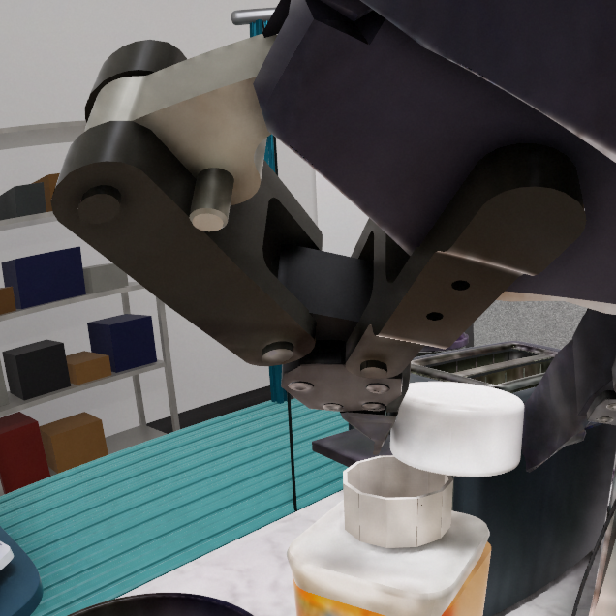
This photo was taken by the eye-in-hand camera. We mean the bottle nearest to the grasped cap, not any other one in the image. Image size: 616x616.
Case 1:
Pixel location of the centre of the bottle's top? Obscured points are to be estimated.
(397, 475)

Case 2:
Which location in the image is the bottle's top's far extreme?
(399, 454)

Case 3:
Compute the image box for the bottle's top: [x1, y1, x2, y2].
[342, 455, 452, 499]

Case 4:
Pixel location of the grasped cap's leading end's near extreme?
(457, 477)

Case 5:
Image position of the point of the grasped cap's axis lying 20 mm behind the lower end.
(460, 395)

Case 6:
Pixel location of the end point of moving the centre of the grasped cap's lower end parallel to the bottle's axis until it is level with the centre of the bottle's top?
(453, 479)

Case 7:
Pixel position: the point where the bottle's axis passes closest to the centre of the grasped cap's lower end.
(397, 452)

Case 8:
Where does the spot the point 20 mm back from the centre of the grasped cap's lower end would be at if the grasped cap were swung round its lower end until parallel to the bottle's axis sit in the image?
(457, 396)

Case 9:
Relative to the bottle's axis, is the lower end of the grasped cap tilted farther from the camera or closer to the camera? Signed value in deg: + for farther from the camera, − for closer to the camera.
-4

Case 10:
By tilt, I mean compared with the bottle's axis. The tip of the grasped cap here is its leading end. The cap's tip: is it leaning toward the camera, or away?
toward

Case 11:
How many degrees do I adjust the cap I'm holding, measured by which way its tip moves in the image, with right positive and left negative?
3°

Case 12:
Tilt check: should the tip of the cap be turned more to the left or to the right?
right

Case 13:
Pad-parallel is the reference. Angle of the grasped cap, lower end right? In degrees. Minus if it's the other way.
0

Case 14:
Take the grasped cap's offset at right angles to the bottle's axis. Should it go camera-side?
No.
